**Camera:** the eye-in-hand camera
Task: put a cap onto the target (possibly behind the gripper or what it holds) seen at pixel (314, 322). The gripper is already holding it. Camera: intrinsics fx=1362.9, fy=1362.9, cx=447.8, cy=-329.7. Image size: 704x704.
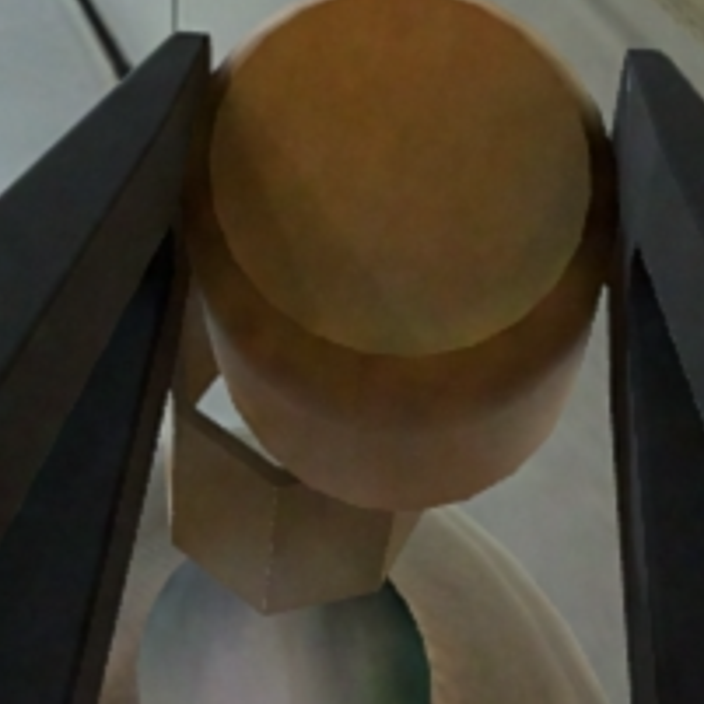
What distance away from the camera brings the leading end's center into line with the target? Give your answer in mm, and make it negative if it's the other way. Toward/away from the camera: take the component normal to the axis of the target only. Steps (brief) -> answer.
Leading end at [399, 297], target at [314, 322]
Gap along the axis ≈ 4.7 mm
Pushed straight on, it lands at [394, 326]
Its miss has a component of 8.6 px away from the camera
Scale that way ≈ 10.57 px/mm
Offset = 8.6 / 10.57 = 0.8 mm
Final answer: -0.8

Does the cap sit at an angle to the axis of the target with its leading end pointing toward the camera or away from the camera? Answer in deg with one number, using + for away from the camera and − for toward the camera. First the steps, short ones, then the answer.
If it were straight, the cap would be seen about 31° from end-on
It's seen about 20° from end-on
Its tail end leans 31 - 20 = 11° toward the camera, so its leading end points away from the camera
Final answer: +11

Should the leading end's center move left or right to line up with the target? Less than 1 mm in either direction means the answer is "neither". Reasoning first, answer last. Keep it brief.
Leading end at [399, 297], target at [314, 322]
Gap along the axis ≈ 4.7 mm
Pushed straight on, it lands at [394, 326]
Its miss has a component of 79.9 px right
Scale that way ≈ 10.92 px/mm
Offset = 79.9 / 10.92 = 7.3 mm
Final answer: Left

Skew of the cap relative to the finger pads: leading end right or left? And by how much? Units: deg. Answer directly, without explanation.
2° left
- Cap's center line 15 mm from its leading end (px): [410, 230]
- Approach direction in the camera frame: [-0.12, 0.81, 0.57]
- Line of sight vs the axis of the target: 29°
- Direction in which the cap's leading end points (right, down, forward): [-0.09, 0.70, 0.71]
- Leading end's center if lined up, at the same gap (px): [317, 294]
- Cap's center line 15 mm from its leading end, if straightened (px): [417, 199]
